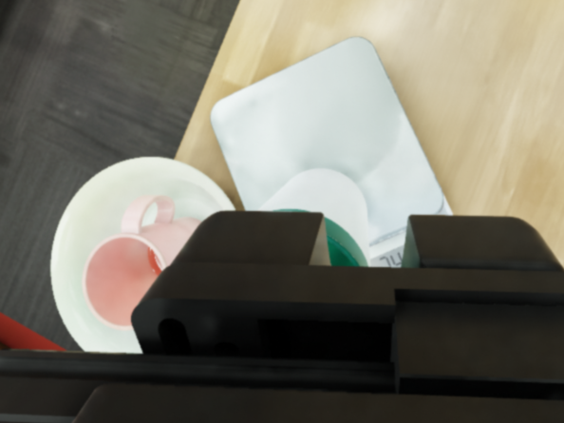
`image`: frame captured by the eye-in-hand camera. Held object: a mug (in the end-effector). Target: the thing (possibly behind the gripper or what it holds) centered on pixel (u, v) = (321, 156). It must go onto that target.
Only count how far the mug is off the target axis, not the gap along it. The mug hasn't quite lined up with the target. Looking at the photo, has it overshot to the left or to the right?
It has overshot to the right.
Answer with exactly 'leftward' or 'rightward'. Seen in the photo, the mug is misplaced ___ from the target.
rightward
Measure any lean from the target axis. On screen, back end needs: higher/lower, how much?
Higher, 7°
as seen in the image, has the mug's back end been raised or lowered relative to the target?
it's been lowered.
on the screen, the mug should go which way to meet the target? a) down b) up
b
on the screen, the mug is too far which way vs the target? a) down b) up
a
